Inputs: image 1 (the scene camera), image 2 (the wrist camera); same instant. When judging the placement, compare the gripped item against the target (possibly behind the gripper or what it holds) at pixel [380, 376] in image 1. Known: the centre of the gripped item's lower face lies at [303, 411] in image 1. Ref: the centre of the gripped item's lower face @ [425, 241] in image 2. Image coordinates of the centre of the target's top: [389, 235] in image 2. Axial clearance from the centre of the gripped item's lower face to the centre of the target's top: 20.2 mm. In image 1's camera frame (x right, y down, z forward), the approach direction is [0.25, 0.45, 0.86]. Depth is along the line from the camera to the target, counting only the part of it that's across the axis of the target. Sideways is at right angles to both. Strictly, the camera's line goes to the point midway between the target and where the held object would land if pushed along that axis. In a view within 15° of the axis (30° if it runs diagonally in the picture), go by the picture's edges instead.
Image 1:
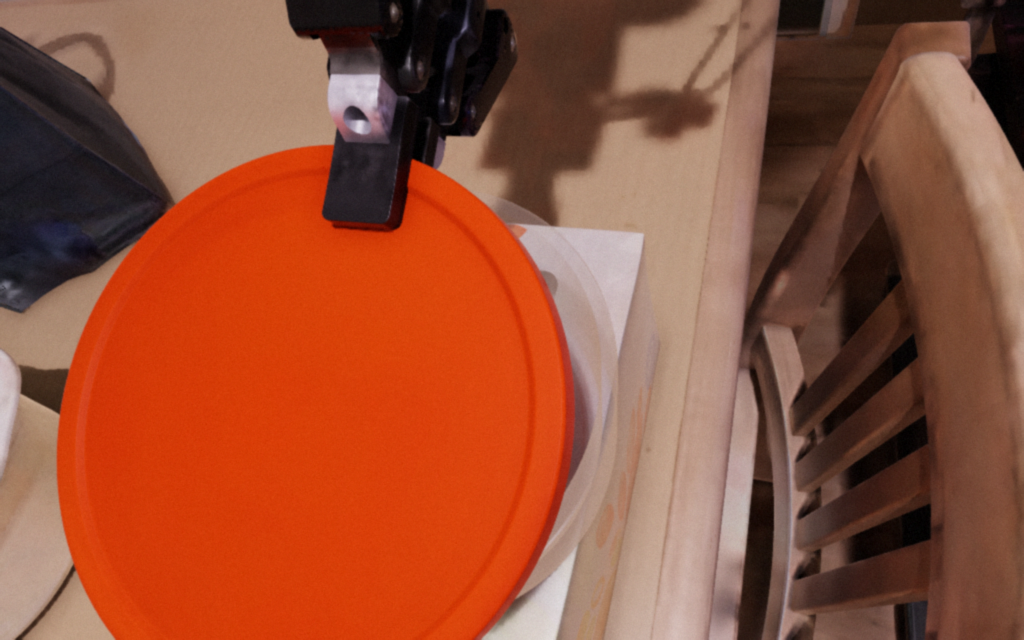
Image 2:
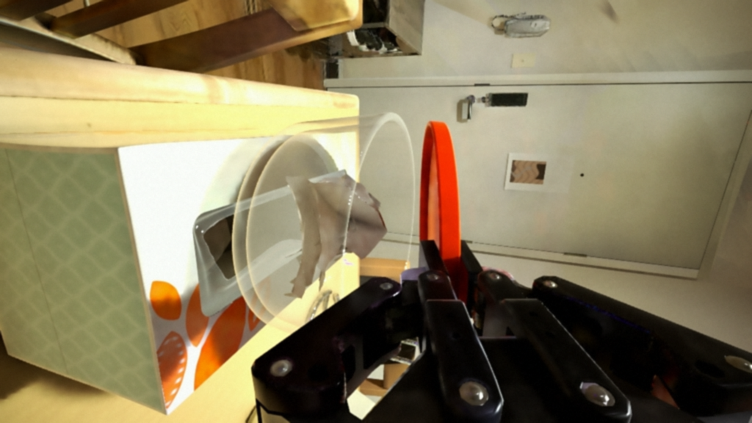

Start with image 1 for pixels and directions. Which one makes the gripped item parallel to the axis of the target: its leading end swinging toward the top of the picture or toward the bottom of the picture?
Down
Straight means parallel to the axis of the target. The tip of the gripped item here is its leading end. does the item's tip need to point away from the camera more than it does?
no
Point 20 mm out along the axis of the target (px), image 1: [352, 351]
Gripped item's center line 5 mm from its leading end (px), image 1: [293, 410]
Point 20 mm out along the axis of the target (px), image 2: [420, 239]
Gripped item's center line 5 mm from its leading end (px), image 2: [433, 241]
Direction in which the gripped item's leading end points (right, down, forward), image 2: [-1.00, 0.00, 0.07]
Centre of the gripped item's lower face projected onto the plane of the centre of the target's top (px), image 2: [397, 237]
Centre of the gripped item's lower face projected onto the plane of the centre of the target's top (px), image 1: [336, 432]
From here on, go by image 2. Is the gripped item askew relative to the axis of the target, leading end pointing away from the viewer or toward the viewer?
Toward
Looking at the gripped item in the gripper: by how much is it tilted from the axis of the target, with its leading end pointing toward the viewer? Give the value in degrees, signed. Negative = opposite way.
13
